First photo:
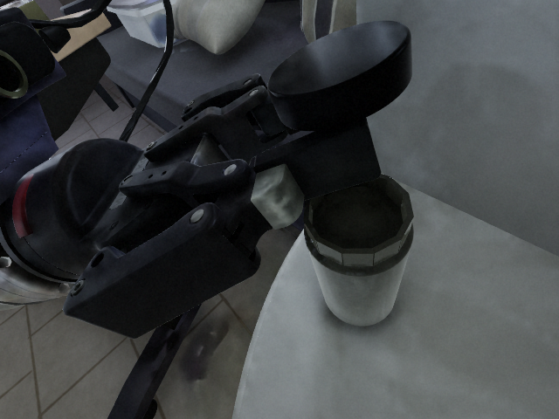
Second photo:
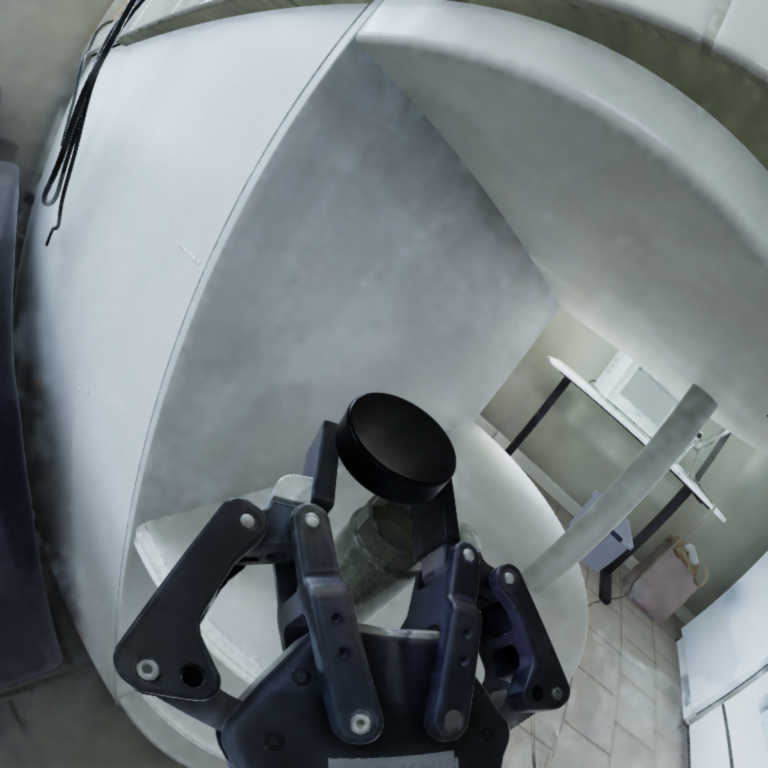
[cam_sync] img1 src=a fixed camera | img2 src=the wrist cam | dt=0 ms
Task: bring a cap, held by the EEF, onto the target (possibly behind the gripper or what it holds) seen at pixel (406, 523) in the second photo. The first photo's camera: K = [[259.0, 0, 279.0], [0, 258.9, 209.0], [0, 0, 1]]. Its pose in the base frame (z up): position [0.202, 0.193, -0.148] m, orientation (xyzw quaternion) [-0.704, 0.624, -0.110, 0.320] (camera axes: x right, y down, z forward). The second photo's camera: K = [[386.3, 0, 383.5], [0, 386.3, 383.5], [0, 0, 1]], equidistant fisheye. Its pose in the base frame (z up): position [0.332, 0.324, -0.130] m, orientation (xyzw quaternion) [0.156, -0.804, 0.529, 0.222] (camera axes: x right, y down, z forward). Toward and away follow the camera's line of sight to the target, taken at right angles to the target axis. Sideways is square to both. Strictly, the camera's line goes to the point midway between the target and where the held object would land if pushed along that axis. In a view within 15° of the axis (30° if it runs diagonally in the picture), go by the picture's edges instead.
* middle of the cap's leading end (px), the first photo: [339, 91]
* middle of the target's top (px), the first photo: [354, 207]
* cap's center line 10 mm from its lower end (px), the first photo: [332, 61]
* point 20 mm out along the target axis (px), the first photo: [353, 169]
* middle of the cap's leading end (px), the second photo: [390, 455]
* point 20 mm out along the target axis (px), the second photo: [432, 494]
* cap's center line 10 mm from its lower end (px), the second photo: [403, 437]
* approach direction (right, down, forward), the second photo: [-0.52, 0.78, 0.34]
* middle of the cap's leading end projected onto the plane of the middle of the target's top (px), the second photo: [350, 506]
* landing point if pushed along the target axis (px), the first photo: [344, 156]

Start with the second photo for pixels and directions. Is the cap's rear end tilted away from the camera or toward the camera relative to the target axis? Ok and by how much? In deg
10° toward

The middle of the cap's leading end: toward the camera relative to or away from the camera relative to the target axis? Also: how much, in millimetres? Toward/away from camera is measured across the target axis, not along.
16.3 mm toward

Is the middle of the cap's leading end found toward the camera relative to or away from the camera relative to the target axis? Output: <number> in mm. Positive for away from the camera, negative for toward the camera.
-16.3

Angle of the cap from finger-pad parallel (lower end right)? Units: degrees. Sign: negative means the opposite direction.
0

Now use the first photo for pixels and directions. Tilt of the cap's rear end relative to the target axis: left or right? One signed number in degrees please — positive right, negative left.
-9
